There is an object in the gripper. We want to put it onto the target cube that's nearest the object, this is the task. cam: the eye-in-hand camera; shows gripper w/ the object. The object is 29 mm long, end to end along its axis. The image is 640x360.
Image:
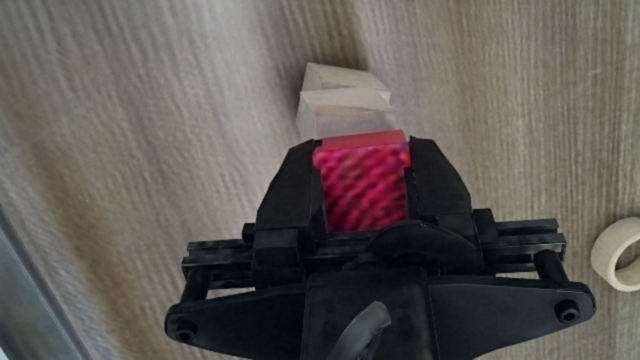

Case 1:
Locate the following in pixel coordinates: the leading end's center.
[366, 174]

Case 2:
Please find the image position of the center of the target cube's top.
[356, 151]

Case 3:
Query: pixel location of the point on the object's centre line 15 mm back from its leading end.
[365, 184]

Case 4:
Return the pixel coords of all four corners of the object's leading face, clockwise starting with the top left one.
[320, 138], [403, 128], [411, 210], [330, 218]

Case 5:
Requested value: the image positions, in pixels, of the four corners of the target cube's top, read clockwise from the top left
[315, 116], [397, 109], [393, 183], [316, 192]

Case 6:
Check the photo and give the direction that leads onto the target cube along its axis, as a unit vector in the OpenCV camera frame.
[-0.22, -0.43, 0.88]

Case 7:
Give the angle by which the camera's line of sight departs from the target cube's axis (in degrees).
28.0

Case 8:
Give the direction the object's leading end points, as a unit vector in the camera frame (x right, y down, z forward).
[0.09, -0.23, 0.97]

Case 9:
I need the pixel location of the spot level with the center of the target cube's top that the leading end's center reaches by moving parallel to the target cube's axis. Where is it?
[356, 159]

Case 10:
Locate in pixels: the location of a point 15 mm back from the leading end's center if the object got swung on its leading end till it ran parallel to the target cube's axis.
[379, 193]

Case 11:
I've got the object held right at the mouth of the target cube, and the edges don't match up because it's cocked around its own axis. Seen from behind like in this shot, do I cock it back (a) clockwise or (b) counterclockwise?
a

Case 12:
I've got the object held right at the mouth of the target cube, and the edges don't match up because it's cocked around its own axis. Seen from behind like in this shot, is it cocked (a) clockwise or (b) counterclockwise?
b

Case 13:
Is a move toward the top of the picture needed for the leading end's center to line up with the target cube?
Yes

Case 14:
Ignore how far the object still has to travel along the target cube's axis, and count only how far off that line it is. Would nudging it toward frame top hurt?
No

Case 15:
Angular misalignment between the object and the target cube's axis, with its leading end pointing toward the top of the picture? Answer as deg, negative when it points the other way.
-12.7

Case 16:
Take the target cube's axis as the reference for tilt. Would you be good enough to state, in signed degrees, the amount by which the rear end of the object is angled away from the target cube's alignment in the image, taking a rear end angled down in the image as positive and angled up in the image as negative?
-12.7°

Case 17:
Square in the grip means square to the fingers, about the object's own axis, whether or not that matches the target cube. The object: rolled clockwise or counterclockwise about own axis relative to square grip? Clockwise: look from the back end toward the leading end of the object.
Counterclockwise
